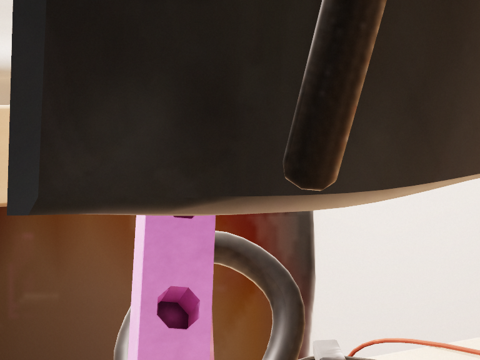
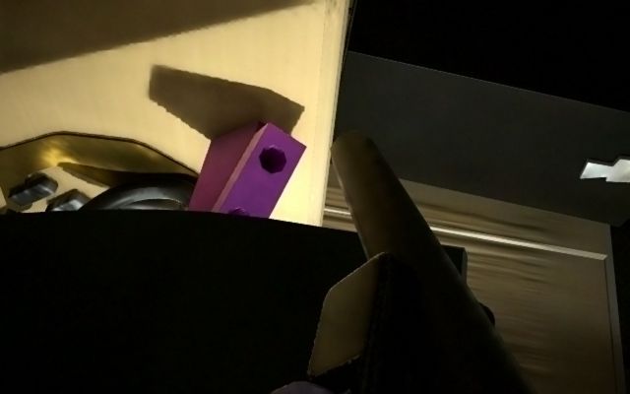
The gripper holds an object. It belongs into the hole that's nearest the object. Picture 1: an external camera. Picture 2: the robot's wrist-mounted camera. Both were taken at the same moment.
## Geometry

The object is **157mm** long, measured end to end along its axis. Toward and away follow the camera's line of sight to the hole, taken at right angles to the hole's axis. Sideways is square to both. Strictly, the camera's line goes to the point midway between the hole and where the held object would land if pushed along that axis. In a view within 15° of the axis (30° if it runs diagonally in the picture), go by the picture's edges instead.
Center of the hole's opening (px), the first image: (178, 307)
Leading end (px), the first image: (308, 176)
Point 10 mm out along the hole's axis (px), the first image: (182, 301)
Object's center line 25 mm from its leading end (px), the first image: (328, 99)
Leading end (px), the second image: (351, 150)
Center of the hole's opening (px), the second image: (238, 222)
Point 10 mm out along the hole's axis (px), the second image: (243, 220)
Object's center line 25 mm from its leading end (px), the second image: (364, 175)
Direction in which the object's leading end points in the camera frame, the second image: [-0.08, -0.34, 0.94]
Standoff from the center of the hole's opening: 167.4 mm
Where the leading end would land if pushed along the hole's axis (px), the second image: (226, 215)
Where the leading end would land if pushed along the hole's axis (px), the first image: (199, 309)

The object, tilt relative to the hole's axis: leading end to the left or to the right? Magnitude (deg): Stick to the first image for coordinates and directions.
0°

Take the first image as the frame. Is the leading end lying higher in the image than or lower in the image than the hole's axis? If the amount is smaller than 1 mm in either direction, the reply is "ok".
ok

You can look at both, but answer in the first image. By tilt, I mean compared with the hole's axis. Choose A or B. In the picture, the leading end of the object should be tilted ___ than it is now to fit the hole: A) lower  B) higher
B

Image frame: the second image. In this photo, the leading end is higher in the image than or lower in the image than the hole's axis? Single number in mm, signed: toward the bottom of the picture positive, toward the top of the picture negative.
-6.6

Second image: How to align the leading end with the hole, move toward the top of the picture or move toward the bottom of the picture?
Down

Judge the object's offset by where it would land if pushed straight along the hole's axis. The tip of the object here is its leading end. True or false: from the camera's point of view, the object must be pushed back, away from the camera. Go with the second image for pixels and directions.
True
